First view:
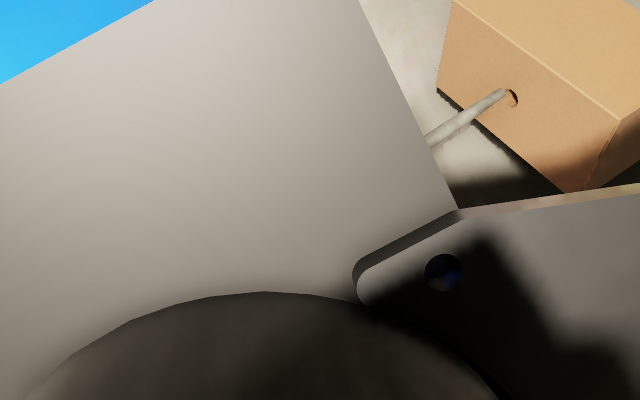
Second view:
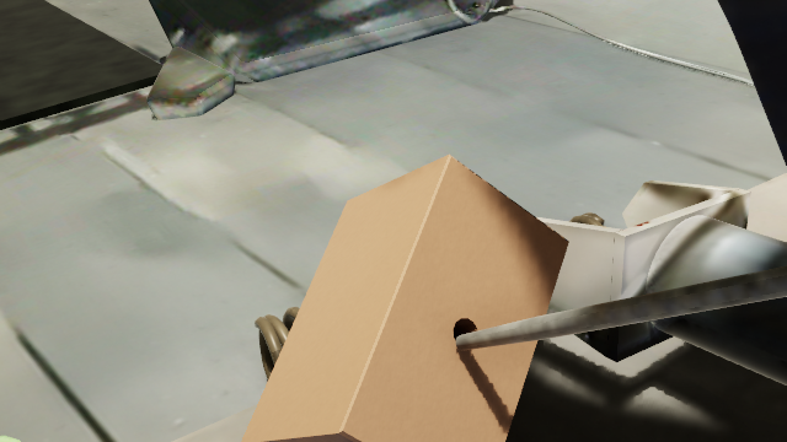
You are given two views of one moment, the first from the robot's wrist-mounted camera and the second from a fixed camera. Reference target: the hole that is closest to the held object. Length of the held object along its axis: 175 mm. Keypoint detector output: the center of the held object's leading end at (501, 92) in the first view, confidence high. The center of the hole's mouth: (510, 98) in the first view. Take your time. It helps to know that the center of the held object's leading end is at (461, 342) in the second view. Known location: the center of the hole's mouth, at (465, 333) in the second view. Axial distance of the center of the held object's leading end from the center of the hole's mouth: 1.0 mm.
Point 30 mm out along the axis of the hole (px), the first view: (433, 141)
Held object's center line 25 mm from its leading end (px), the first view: (439, 133)
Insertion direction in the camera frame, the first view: [0.81, -0.45, 0.37]
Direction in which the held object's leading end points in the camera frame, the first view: [0.79, -0.52, 0.33]
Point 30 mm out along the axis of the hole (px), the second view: (571, 310)
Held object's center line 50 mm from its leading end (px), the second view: (673, 302)
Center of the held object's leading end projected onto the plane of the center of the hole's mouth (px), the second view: (458, 343)
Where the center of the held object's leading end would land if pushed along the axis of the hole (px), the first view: (504, 91)
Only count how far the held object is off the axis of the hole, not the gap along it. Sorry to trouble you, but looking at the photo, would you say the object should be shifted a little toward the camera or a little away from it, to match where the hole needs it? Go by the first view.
toward
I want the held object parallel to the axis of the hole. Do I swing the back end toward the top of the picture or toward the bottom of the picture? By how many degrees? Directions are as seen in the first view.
Up, 4°
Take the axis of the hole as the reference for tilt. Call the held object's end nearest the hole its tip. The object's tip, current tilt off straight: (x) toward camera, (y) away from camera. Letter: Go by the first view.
x
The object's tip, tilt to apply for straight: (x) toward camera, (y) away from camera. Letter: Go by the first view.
y
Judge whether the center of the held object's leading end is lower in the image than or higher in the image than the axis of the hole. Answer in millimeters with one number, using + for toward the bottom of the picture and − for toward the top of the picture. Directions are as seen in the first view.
-2.7
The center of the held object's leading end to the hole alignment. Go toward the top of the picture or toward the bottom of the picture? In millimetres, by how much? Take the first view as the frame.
Down, 2.7 mm
